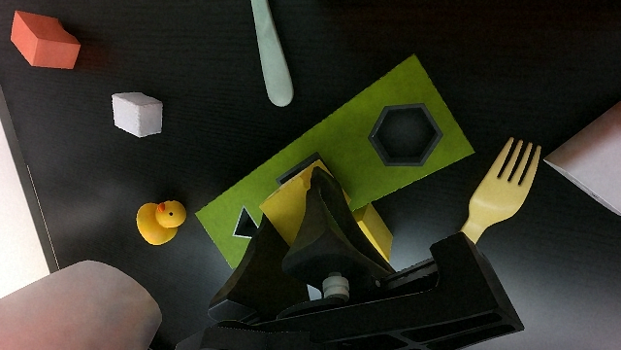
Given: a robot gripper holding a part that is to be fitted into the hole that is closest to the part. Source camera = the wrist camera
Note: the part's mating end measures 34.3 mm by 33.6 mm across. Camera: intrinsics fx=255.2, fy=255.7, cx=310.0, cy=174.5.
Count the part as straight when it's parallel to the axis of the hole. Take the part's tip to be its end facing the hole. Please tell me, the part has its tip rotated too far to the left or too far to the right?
Too far to the left.
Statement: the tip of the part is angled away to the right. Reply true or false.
false
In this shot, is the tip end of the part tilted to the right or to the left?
It's tilted to the left.
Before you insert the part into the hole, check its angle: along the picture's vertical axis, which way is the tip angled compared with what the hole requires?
Up
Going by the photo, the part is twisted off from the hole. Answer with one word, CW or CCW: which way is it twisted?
CCW
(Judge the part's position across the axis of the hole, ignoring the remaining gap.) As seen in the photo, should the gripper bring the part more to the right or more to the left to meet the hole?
It should bring it more to the left.
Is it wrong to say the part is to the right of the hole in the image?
No
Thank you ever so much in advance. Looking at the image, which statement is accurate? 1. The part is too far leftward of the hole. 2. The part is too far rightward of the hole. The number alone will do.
2
